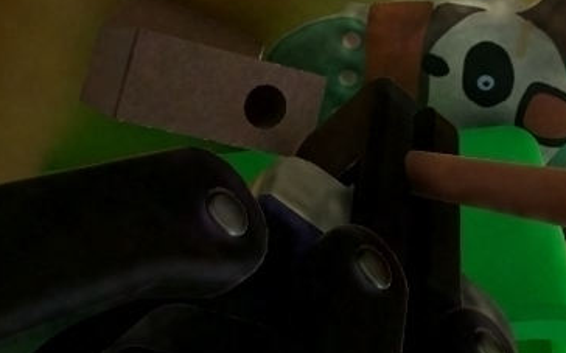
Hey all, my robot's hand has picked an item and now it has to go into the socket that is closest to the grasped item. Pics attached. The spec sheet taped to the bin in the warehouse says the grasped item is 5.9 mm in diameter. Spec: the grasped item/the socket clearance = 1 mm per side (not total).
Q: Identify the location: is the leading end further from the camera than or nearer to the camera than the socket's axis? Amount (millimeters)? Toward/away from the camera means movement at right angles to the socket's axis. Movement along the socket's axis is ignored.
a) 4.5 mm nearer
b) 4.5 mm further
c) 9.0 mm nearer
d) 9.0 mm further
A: d

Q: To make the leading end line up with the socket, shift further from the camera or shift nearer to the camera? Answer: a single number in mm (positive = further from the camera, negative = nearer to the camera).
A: -9.0

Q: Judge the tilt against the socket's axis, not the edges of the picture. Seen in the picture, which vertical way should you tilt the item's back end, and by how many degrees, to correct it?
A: Down, 3.5°

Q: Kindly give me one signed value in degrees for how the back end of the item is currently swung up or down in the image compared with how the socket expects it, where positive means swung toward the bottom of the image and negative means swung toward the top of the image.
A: -3.5°

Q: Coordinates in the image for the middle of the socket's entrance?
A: (265, 106)

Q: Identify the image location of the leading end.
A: (305, 154)

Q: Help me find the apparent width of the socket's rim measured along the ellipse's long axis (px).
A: 45 px

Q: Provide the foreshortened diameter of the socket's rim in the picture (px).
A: 42 px

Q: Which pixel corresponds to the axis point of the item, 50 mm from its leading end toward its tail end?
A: (447, 177)

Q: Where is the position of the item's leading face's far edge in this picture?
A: (320, 158)

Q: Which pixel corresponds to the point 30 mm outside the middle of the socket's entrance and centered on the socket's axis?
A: (329, 122)

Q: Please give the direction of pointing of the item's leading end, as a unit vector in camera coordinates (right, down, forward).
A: [-0.40, 0.09, 0.91]

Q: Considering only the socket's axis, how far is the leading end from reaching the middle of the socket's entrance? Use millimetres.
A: 2.5 mm

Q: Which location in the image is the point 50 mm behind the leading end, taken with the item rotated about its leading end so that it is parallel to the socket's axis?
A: (445, 202)

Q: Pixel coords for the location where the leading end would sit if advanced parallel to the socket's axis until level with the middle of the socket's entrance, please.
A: (300, 152)

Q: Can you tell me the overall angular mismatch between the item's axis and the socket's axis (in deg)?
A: 3.6 degrees
